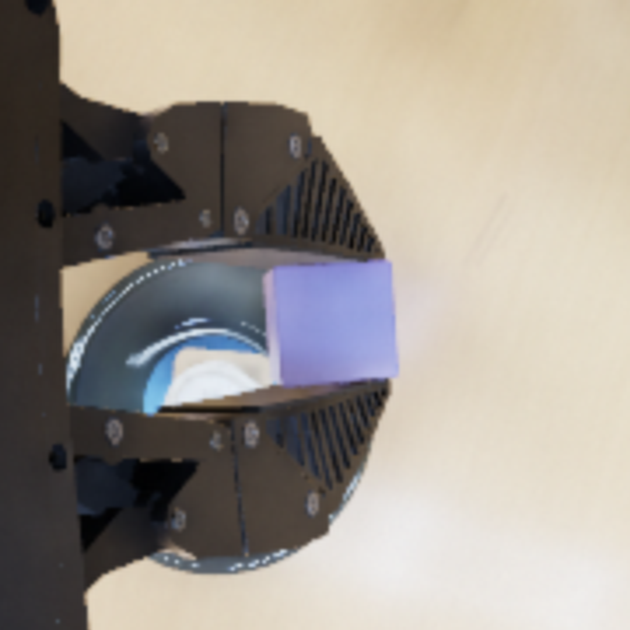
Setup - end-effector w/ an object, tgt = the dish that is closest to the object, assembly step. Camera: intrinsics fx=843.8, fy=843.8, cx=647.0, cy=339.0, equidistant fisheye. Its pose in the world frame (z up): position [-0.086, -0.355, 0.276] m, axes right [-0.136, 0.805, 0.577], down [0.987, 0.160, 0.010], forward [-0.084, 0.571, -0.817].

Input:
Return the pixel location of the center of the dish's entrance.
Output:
(220, 414)
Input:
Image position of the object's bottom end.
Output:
(319, 324)
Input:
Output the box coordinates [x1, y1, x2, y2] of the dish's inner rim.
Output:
[75, 264, 360, 560]
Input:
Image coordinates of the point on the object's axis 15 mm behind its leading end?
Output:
(328, 323)
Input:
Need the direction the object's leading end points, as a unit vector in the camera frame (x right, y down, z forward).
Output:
[-0.51, -0.01, 0.86]
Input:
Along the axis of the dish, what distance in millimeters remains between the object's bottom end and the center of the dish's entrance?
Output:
Hard to tell when looking along the axis: roughly 11 to 37 mm. A look from the side would help.
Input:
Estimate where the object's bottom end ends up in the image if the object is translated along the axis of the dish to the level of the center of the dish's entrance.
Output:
(304, 324)
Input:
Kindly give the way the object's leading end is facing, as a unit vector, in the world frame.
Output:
[-0.01, 0.08, -1.00]
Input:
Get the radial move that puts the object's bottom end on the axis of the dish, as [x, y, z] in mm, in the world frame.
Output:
[29.1, -20.7, 0.0]
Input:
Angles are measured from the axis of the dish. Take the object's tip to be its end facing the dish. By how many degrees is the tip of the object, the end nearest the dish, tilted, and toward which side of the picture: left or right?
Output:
4° to the right
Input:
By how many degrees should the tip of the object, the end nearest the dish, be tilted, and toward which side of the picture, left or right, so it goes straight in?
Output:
4° to the left
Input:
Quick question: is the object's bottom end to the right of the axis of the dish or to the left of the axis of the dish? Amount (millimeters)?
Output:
Right, 25.3 mm
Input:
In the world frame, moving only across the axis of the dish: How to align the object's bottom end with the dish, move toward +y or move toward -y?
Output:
-y
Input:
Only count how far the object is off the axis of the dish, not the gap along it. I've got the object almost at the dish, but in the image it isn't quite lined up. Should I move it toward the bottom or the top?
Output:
bottom
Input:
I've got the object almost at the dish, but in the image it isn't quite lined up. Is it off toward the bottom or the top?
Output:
top
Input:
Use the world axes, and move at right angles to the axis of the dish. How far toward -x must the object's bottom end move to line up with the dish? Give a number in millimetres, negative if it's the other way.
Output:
-29.1
